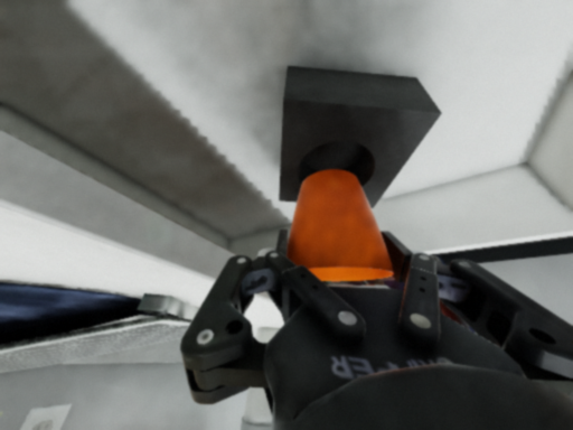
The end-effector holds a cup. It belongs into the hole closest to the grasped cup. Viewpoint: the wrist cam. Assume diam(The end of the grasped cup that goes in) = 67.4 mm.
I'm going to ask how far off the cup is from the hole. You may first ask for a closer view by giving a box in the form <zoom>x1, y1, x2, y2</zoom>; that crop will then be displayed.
<zoom>230, 90, 460, 320</zoom>
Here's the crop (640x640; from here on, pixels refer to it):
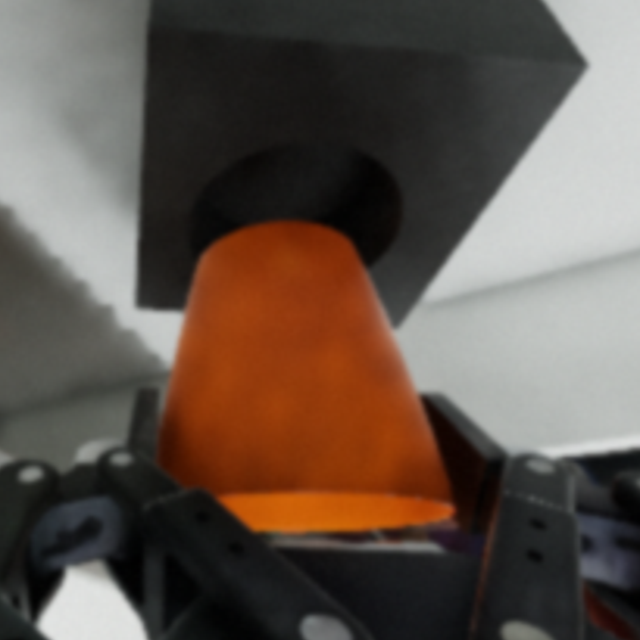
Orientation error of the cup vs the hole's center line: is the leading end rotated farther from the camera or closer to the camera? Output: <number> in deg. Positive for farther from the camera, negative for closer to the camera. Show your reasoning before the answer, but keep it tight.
Leading end at (274, 266)
50 mm back along its center line: (285, 413)
If it were straight, that would be at (286, 401)
The difference has a component of 14.2 px farther from the camera
At about 1.65 px/mm, that's 14.2 / 1.65 = 8.6 mm
Its rear end leans asin(8.6 / 50) = 10° that way, so its leading end points closer to the camera
Answer: -10
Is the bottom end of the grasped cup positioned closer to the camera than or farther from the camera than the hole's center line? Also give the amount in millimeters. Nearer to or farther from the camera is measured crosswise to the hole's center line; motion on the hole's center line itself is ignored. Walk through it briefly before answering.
Leading end at (274, 266), hole at (290, 232)
Gap along the axis ≈ 18.6 mm
Pushed straight in, it lands at (271, 226)
Its miss has a component of 8.2 px closer to the camera
Scale that way ≈ 2.08 px/mm
Offset = 8.2 / 2.08 = 3.9 mm
Answer: 3.9 mm closer
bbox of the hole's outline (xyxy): [186, 142, 402, 297]
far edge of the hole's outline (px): (296, 296)
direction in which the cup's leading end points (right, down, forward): [0.02, -0.91, 0.41]
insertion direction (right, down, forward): [0.05, -0.83, 0.56]
